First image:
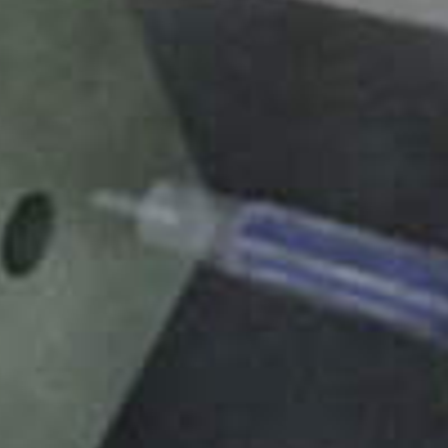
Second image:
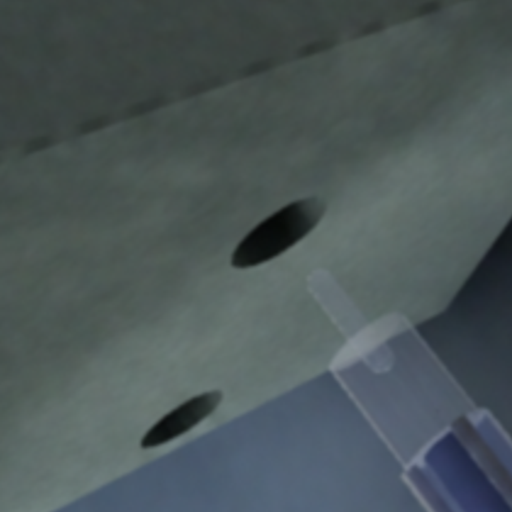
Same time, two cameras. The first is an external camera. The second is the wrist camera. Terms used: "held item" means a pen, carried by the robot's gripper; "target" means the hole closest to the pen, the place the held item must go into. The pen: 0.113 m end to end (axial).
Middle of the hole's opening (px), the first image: [28, 234]
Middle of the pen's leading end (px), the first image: [93, 196]
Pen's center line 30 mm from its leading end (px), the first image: [345, 269]
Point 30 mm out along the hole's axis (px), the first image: [261, 315]
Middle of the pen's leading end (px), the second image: [313, 272]
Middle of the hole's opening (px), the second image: [280, 232]
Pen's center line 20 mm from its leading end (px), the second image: [456, 457]
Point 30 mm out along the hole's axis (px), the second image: [470, 507]
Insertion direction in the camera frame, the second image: [-0.57, -0.75, 0.33]
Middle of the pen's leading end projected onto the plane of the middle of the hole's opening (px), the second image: [270, 210]
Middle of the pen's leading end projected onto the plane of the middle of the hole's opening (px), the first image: [42, 181]
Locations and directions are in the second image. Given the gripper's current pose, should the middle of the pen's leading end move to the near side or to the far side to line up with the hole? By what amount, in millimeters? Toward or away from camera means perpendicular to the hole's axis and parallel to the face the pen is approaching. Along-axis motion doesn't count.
Far side, 6 mm
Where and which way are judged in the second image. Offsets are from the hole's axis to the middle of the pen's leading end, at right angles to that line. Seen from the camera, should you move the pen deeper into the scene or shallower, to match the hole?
Deeper
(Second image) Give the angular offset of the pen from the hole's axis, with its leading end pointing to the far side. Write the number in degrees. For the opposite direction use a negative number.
1
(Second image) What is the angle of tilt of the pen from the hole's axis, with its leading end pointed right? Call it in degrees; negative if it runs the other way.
-3
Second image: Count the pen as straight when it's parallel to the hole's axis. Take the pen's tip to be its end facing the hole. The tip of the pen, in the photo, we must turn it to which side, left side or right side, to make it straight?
right
